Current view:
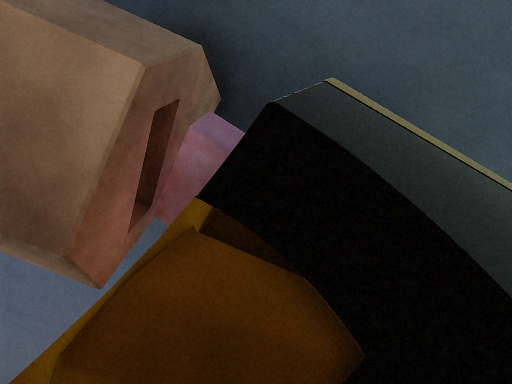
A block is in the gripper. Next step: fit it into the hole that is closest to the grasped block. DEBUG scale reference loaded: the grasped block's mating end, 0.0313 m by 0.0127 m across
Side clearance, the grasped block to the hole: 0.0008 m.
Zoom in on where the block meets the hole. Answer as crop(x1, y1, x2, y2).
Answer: crop(20, 30, 280, 290)
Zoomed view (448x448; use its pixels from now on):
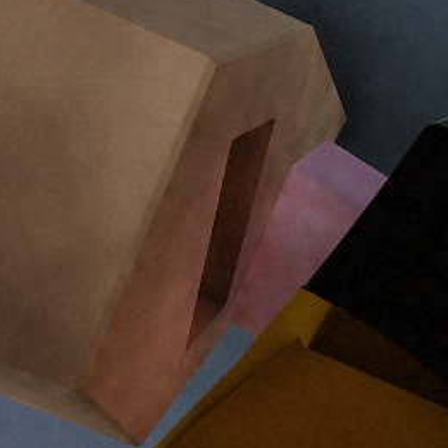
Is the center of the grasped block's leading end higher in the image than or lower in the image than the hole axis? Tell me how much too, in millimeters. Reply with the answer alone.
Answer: Higher, 2.9 mm
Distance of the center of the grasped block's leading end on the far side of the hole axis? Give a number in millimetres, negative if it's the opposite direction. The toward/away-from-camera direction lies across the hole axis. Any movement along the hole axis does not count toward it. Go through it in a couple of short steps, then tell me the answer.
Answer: Leading end at (272, 234), hole at (228, 238)
Gap along the axis ≈ 3.9 mm
Pushed straight in, it lands at (246, 223)
Its miss has a component of 10.5 px to the far side
Scale that way ≈ 1.79 px/mm
Offset = 10.5 / 1.79 = 5.9 mm
So: 5.9
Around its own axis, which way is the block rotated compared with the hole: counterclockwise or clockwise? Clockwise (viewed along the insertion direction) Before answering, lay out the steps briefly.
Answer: Across its leading end, its midline runs from (243, 302) to (309, 147)
Matched to the hole, that would run from (236, 309) to (315, 142)
So it's rolled about 7° counterclockwise
So: Counterclockwise
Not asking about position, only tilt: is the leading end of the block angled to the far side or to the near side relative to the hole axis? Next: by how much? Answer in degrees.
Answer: Far side, 2°
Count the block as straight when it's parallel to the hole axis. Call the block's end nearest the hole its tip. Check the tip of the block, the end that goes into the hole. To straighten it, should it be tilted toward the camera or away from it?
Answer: Toward the camera
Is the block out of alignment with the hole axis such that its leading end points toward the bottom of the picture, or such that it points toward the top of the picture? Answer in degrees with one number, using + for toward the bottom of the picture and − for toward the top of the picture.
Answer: -10
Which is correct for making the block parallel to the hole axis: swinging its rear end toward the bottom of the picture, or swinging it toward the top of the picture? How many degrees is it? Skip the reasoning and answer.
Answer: Up, 10°
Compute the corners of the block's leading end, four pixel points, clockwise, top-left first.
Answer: (285, 164), (329, 132), (263, 282), (221, 325)
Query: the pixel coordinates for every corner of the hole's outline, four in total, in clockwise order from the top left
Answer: (232, 140), (278, 110), (226, 303), (182, 359)
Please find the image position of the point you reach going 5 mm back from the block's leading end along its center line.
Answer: (301, 253)
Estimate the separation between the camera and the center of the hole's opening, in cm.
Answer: 7.5 cm
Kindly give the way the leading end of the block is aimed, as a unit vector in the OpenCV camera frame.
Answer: [-0.84, -0.54, -0.04]
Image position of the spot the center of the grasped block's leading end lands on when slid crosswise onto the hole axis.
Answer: (256, 250)
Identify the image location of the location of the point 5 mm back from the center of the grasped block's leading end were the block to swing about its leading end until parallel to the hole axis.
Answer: (304, 247)
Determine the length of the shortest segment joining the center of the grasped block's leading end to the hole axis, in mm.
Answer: 6.5 mm
